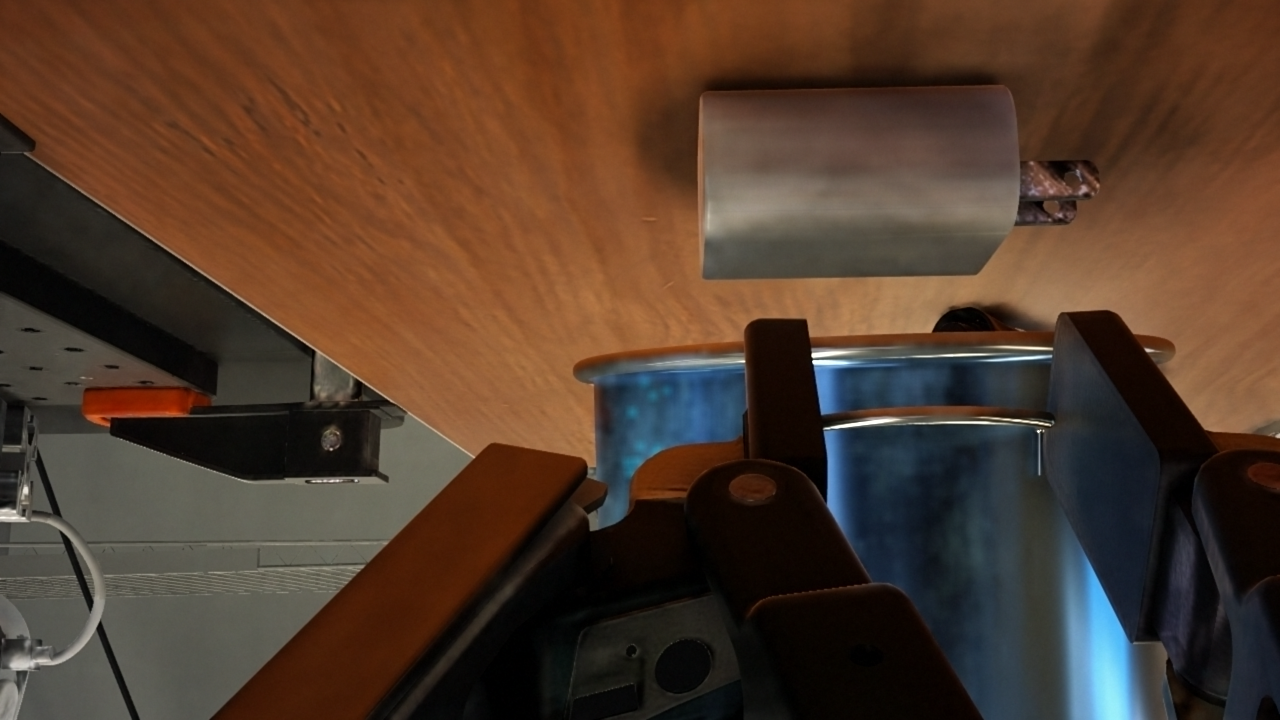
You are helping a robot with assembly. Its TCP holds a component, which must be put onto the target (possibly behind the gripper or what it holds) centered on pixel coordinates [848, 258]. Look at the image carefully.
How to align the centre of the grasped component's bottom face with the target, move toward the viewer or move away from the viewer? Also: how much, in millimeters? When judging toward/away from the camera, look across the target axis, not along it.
12.4 mm toward

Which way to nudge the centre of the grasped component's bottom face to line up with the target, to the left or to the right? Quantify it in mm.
1.7 mm left

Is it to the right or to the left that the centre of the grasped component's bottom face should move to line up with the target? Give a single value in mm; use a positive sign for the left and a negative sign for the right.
1.7

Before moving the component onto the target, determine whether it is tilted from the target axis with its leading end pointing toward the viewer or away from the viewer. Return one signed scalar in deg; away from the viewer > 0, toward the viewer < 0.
-9

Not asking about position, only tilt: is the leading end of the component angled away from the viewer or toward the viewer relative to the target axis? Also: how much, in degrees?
9° toward

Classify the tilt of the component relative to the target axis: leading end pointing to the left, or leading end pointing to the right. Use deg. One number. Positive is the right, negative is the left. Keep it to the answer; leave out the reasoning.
1

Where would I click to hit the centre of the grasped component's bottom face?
(862, 354)

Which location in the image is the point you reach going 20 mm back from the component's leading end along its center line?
(867, 475)

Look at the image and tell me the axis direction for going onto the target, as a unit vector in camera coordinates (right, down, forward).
[-0.01, -0.98, 0.22]

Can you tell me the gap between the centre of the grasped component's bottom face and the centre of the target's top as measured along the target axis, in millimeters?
13.2

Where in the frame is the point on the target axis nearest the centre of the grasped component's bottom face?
(851, 338)

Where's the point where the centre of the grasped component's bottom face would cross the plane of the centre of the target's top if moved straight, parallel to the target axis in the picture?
(859, 278)
